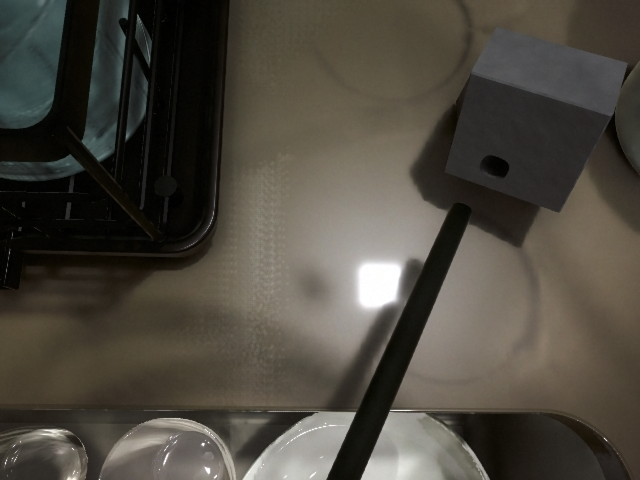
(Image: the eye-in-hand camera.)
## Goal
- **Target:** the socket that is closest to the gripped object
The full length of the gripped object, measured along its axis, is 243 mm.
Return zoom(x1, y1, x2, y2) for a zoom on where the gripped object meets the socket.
zoom(370, 120, 560, 310)
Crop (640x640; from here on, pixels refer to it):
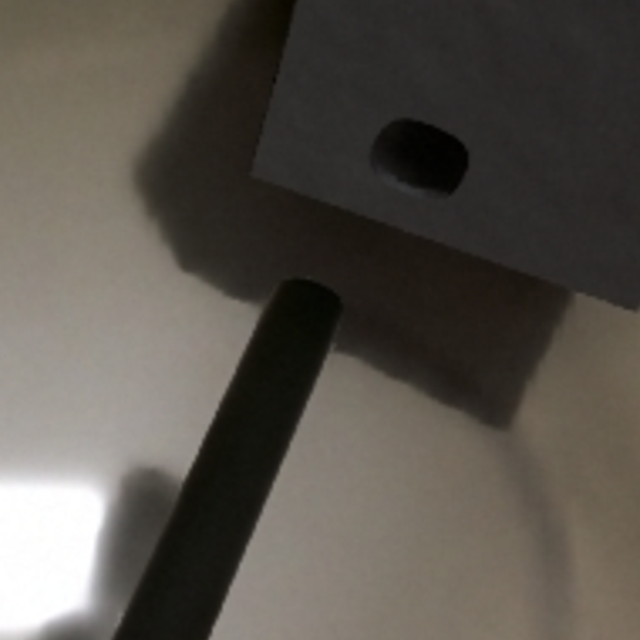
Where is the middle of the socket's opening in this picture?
(418, 159)
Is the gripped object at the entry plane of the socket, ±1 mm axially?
no
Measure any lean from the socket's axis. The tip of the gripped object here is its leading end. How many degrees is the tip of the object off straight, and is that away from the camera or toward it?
6°, away from the camera
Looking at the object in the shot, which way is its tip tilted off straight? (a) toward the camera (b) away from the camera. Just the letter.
b
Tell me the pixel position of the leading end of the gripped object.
(308, 301)
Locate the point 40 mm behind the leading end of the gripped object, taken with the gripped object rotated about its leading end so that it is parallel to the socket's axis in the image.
(170, 594)
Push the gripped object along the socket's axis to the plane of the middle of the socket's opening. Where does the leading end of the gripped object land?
(382, 144)
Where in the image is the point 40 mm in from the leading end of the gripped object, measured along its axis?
(189, 573)
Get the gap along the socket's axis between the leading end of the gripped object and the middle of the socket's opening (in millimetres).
26.2 mm
